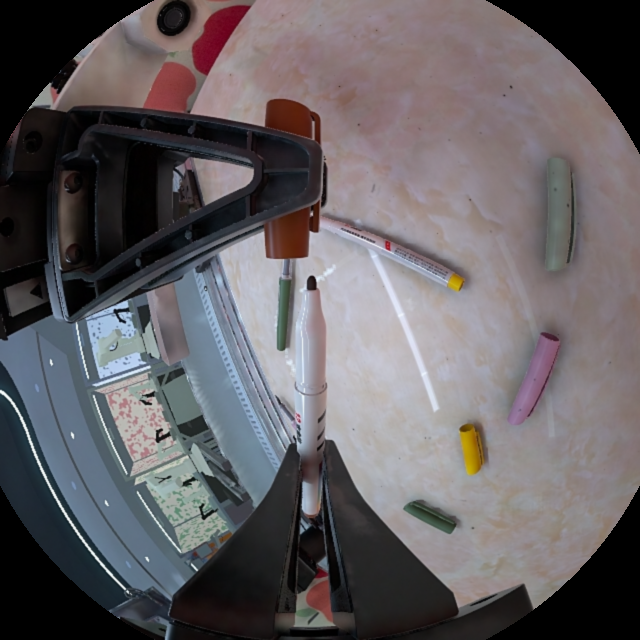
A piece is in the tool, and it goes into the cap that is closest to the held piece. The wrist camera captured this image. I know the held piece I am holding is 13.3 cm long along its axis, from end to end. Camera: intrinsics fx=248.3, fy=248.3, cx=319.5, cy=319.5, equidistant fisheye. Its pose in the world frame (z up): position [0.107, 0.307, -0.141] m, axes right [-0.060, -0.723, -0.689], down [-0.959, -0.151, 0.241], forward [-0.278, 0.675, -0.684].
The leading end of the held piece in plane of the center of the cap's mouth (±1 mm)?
No
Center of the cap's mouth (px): (287, 256)
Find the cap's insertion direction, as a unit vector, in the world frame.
[1.00, -0.09, 0.00]
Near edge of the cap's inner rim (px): (286, 258)
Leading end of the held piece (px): (311, 275)
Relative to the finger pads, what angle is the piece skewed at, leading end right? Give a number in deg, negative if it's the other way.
0
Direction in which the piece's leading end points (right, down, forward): [0.02, -0.91, -0.41]
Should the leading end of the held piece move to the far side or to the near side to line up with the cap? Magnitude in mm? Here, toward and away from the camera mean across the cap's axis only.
Hard to tell from this view: probably between 0.0 mm and 11.0 mm to the far side. I'd look again from closer, or from another side.
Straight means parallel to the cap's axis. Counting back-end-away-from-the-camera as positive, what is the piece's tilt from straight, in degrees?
5 degrees
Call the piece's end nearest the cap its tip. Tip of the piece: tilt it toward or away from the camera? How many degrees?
Away, 5°
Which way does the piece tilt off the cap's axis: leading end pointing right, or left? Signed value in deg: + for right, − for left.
0
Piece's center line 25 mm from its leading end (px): (310, 363)
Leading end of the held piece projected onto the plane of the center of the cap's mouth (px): (311, 258)
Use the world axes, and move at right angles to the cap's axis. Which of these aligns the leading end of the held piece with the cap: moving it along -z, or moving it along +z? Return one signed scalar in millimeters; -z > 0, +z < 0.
-1.8
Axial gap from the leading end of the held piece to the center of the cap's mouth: 4.2 mm
